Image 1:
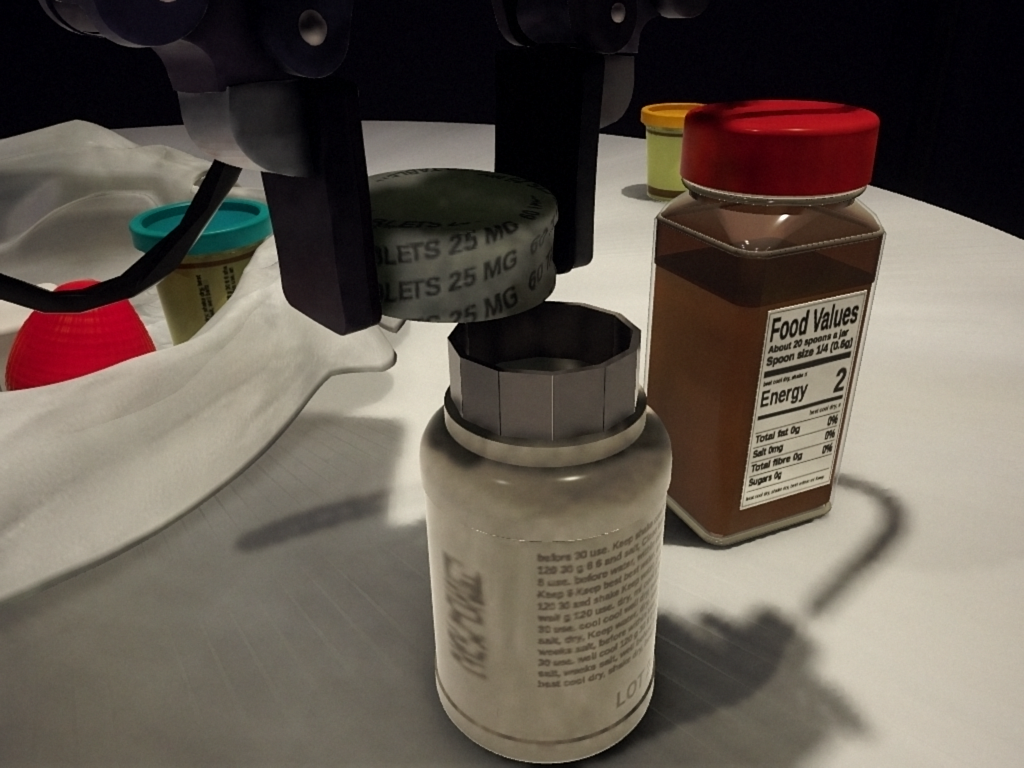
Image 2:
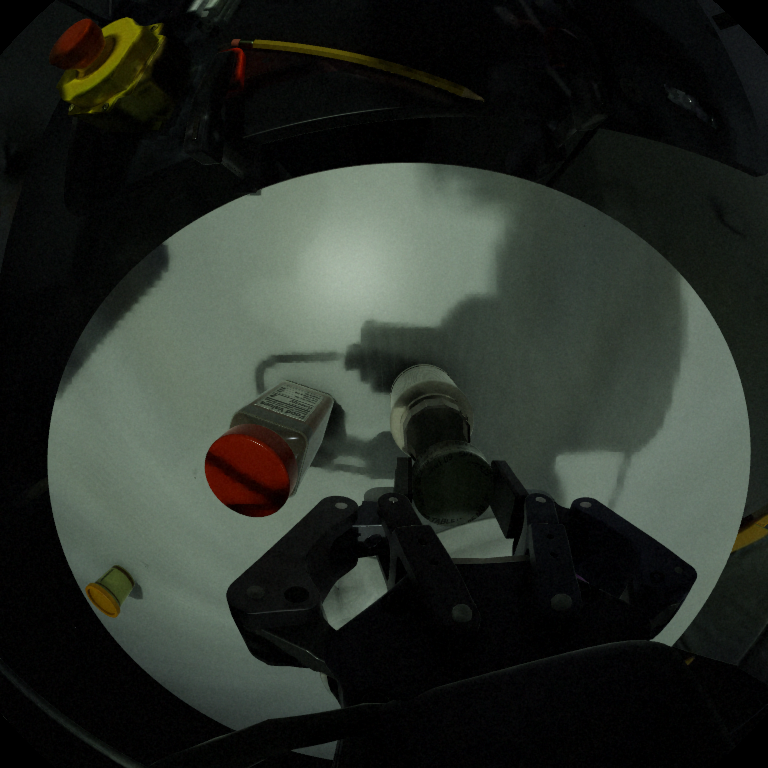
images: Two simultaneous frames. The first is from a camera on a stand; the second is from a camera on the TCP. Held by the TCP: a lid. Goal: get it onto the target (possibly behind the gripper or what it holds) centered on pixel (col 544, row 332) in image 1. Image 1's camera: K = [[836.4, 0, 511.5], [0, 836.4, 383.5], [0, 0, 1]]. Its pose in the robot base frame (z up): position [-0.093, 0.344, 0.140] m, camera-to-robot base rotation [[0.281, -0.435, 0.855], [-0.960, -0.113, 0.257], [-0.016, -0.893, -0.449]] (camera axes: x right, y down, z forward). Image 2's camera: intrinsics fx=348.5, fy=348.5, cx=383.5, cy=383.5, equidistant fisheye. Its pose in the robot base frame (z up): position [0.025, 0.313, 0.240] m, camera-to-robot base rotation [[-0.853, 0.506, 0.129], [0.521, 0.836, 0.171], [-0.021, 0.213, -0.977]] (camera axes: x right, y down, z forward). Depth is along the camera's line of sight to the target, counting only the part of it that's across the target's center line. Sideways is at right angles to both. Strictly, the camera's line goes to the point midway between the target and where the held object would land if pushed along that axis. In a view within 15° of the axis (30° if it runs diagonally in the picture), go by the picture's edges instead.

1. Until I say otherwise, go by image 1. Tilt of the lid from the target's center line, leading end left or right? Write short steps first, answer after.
Leading end at (446, 277)
10 mm back along its center line: (446, 223)
If it were straight, that would be at (443, 223)
The difference has a component of 2.8 px right
At about 5.72 px/mm, that's 2.8 / 5.72 = 0.5 mm
Its rear end leans asin(0.5 / 10) = 3° that way, so its leading end points left
Final answer: Left
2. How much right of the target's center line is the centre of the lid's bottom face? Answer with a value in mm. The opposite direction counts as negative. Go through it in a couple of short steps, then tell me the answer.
Leading end at (446, 277), target at (544, 332)
Gap along the axis ≈ 7.1 mm
Pushed straight on, it lands at (448, 313)
Its miss has a component of 95.2 px left
Scale that way ≈ 5.58 px/mm
Offset = 95.2 / 5.58 = 17.1 mm
Final answer: -17.1
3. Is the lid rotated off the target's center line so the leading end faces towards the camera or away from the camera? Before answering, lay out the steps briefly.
Leading end at (446, 277)
10 mm back along its center line: (446, 223)
If it were straight, that would be at (443, 223)
The difference has a component of 0.6 px towards the camera
At about 1.6 px/mm, that's 0.6 / 1.6 = 0.4 mm
Its rear end leans asin(0.4 / 10) = 2° that way, so its leading end points away from the camera
Final answer: Away
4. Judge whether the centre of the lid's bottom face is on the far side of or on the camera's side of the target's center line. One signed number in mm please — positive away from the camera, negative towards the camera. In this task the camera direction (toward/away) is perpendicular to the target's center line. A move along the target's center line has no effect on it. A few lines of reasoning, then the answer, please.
Image 1: leading end at (446, 277), target at (544, 332)
Image 2: leading end at (450, 478), target at (437, 437)
Let g be the gap along the axis, d the offset away from image 1's camera, and s the offset to the right in image 1
s ≈ -17.0 mm
In image 1 it looks 10.0 mm out along the axis: 0.92 g + 0.39 d + 0.03 s = 10.0
In image 2 it looks -0.5 mm across the axis (right is positive): -0.88 d - 0.48 s = -0.5
Solving: g = 7.3 mm, d = 9.8 mm
Final answer: 9.8
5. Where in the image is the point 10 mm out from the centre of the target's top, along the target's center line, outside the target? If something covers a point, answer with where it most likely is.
(544, 278)
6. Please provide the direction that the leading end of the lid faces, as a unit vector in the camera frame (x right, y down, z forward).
[-0.03, 0.88, 0.48]
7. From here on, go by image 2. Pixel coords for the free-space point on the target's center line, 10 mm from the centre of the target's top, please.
(440, 445)
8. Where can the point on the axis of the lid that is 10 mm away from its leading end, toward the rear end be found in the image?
(453, 486)
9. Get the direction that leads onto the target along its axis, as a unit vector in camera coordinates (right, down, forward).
[0.02, -0.21, 0.98]
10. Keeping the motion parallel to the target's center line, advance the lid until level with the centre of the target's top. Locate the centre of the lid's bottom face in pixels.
(448, 471)
